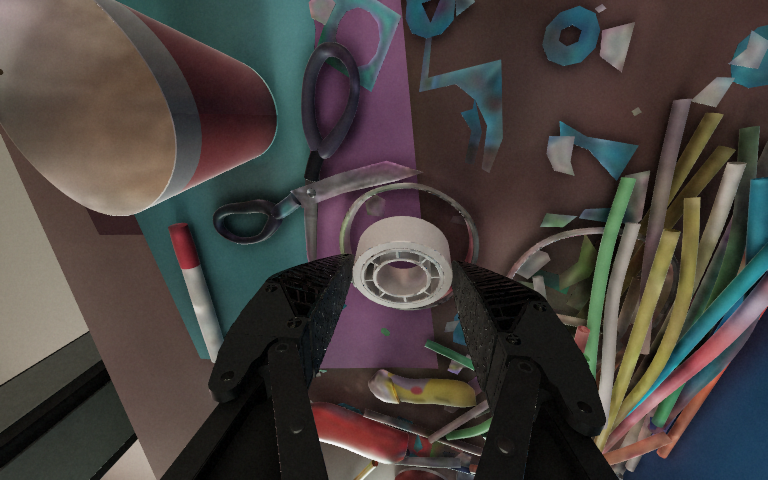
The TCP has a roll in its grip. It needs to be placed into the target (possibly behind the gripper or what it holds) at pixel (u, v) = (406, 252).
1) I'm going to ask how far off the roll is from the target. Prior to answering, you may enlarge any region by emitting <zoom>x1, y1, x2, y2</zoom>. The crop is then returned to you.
<zoom>280, 80, 540, 340</zoom>
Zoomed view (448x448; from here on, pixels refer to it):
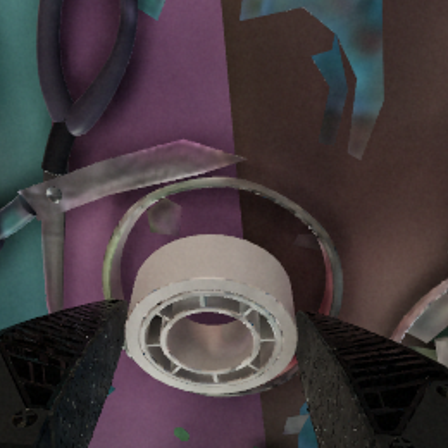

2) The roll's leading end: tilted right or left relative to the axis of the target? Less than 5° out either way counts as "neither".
Left

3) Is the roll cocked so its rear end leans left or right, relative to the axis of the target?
Right

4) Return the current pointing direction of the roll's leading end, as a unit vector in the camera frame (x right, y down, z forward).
[0.08, -0.65, 0.75]

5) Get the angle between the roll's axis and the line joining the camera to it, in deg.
43.3

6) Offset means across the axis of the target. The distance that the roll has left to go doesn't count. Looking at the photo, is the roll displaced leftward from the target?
Yes

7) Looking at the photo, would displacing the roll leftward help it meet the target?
No

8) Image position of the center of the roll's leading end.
(211, 297)

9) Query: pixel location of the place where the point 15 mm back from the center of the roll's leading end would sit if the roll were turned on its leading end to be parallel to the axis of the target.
(206, 317)

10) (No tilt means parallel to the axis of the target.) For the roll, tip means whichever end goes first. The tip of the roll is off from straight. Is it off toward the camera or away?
toward

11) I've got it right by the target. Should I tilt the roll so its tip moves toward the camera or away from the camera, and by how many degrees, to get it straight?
Tip away from the camera, 16.9°

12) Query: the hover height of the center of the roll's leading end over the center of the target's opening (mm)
12

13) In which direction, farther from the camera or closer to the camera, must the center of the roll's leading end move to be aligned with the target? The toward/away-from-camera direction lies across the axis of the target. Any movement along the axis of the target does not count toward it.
Farther

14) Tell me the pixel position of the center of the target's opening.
(217, 297)

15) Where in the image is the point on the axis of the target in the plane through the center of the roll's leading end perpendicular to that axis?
(213, 312)

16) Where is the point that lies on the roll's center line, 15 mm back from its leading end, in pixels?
(210, 330)

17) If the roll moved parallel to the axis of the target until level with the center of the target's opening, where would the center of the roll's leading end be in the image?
(215, 282)
